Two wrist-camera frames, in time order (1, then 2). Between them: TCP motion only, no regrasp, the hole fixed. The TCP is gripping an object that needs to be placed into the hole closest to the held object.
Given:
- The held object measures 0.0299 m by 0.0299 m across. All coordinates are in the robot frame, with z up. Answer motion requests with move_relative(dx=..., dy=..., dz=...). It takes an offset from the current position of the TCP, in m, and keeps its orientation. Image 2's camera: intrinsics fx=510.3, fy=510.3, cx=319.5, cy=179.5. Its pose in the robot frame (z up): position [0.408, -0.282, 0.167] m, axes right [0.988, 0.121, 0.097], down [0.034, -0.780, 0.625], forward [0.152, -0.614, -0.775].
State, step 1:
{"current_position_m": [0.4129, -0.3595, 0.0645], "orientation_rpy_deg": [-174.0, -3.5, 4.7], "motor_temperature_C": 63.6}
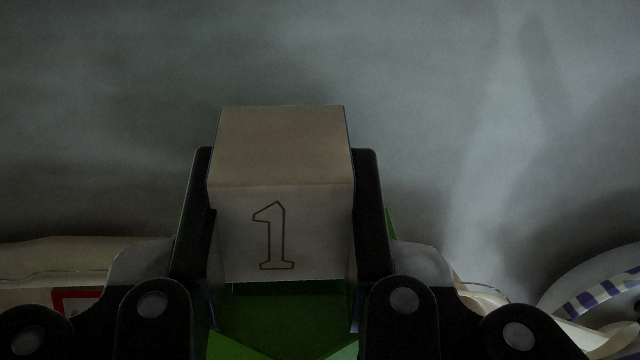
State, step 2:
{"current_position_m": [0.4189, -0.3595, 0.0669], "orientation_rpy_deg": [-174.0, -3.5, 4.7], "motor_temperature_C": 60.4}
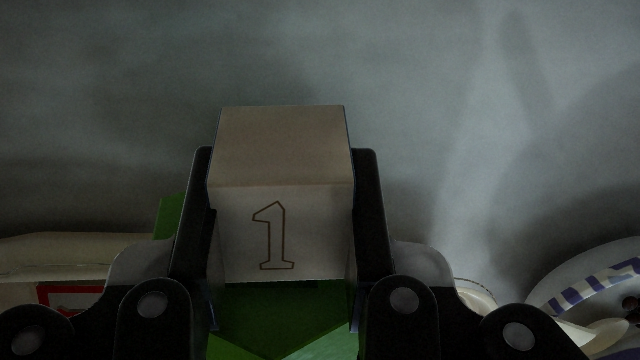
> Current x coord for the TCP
0.4189 m
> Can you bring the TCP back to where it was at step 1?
move_relative(dx=-0.0060, dy=0.0000, dz=-0.0024)
